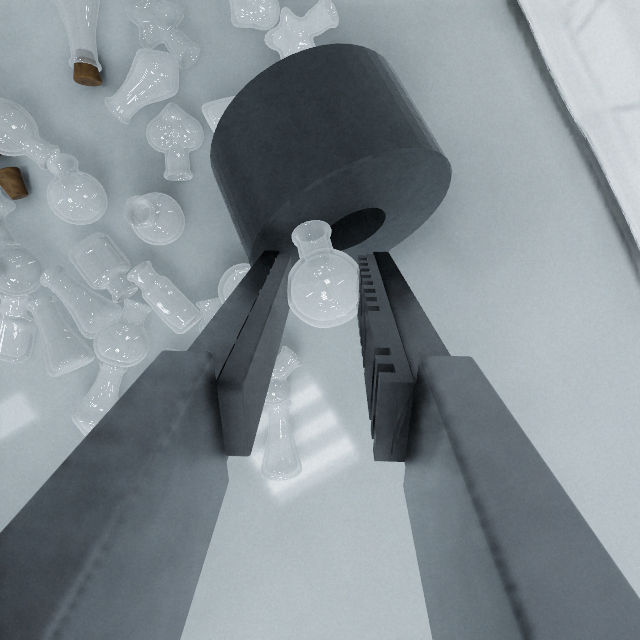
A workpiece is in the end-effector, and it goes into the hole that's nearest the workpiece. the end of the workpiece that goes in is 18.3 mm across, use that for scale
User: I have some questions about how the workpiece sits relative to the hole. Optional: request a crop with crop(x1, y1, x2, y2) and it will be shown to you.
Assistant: crop(120, 100, 400, 380)
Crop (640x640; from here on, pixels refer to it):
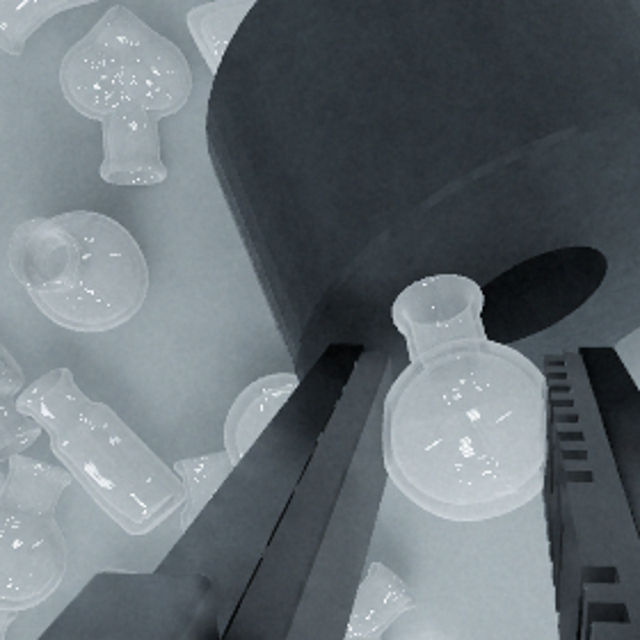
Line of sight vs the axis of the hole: 66 degrees
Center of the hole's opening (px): (531, 300)
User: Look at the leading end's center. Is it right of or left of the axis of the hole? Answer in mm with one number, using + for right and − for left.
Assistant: -9.7
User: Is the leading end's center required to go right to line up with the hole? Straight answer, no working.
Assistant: Yes
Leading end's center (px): (435, 300)
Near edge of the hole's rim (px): (518, 263)
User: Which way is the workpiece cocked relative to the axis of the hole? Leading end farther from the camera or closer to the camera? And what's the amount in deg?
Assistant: Farther, 7 degrees
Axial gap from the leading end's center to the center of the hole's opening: 0.9 mm
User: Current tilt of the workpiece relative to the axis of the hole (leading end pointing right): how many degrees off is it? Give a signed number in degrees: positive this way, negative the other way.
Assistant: 8
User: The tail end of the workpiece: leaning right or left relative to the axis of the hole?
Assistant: Left
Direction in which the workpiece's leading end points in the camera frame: [-0.23, -0.91, 0.35]
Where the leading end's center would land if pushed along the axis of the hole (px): (432, 293)
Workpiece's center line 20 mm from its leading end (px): (479, 467)
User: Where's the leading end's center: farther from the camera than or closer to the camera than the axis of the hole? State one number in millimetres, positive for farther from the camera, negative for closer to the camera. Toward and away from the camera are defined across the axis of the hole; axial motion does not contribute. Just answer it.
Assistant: -13.1
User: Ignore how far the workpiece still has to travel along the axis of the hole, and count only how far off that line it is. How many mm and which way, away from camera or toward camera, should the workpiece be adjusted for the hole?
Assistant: 13.1 mm away from the camera.
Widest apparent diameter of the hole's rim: 170 px
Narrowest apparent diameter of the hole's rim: 70 px
